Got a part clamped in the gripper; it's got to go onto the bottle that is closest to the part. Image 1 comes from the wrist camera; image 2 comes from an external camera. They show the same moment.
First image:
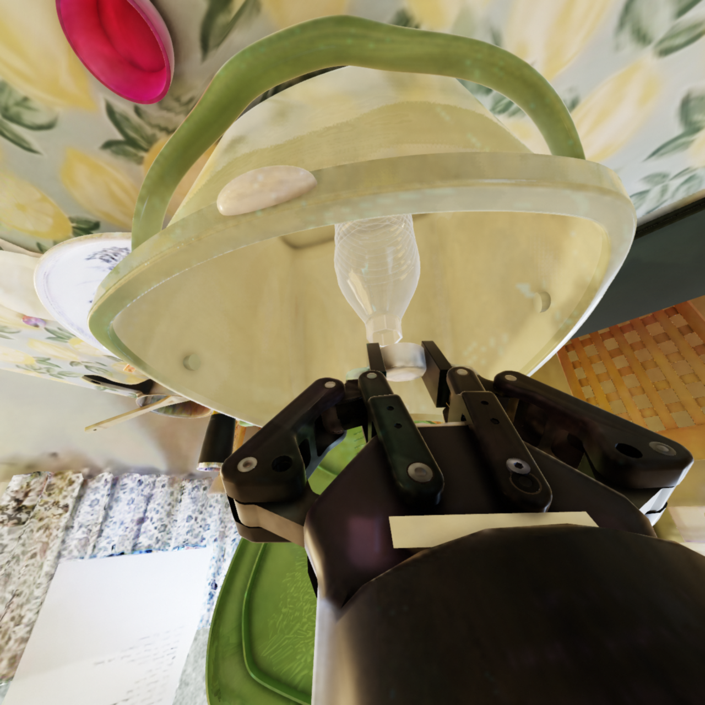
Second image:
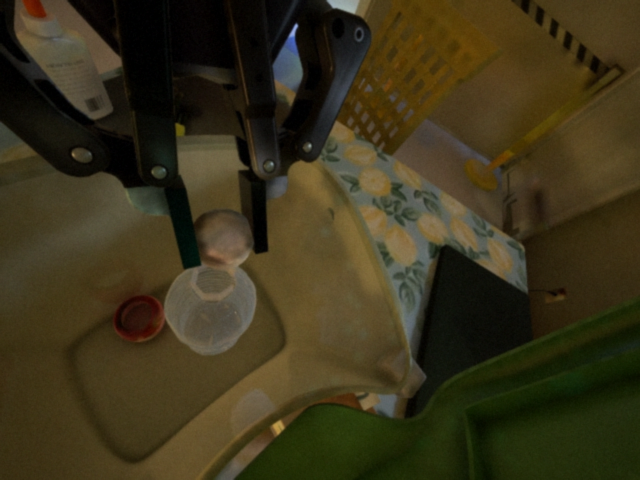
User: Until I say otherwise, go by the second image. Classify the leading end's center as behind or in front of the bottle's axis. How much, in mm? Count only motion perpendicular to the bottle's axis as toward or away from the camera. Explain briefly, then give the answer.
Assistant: The second image: leading end at [222, 243], bottle at [214, 276]
The first image: leading end at [399, 351], bottle at [384, 338]
Let g be the gap along the axis, d the offset away from the second image's camera, and s the offset to the right in the second image
s ≈ 4.0 mm
In the second image it looks 16.5 mm out along the axis: 0.32 g + 0.95 d - 0.04 s = 16.5
In the first image it looks 9.0 mm out along the axis: 0.85 g - 0.49 d + 0.2 s = 9.0
Solving: g = 16.5 mm, d = 12.0 mm
=> Behind, 12.0 mm
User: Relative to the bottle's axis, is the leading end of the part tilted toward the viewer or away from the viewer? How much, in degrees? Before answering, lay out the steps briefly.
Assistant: Leading end at [222, 243]
10 mm back along its center line: [223, 236]
If it were straight, that would be at [223, 234]
The difference has a component of 1.9 px toward the viewer
At about 1.84 px/mm, that's 1.9 / 1.84 = 1.0 mm
Its tail end leans asin(1.0 / 10) = 6° that way, so its leading end points away from the viewer
=> Away, 6 degrees
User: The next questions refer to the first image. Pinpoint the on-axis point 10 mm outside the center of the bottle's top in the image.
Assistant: [385, 351]
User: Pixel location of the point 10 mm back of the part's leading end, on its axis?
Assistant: [401, 367]
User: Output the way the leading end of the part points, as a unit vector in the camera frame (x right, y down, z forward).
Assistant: [-0.03, -0.92, 0.40]
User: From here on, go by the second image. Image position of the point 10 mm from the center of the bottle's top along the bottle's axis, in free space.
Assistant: [213, 270]
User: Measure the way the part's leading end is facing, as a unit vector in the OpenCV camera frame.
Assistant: [-0.39, 0.35, 0.85]
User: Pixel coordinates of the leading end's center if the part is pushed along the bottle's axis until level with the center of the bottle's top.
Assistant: [222, 256]
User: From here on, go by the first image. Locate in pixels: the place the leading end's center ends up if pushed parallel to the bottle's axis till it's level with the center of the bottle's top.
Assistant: [397, 328]
